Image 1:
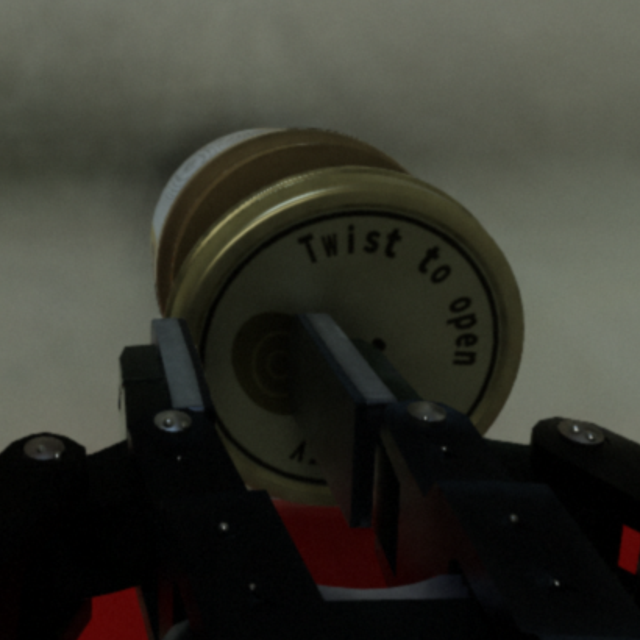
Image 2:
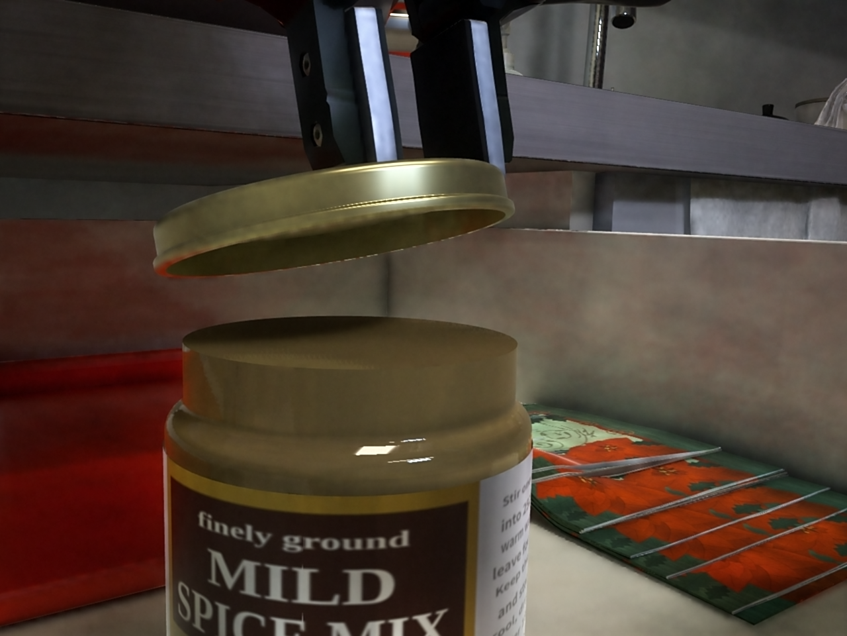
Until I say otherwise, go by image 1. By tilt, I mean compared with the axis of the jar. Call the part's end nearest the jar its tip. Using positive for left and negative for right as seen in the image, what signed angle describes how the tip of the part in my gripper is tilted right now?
5°

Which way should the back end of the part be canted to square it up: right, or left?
It should be canted left.

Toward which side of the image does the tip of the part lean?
Left

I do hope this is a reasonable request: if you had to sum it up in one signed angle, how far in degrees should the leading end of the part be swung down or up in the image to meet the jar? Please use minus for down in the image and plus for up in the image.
-12°

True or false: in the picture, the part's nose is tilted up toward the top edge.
True

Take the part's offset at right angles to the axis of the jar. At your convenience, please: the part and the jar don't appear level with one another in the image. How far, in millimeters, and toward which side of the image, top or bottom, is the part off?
Toward the bottom, 6.5 mm

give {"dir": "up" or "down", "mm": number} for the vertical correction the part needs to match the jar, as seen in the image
{"dir": "up", "mm": 6.5}
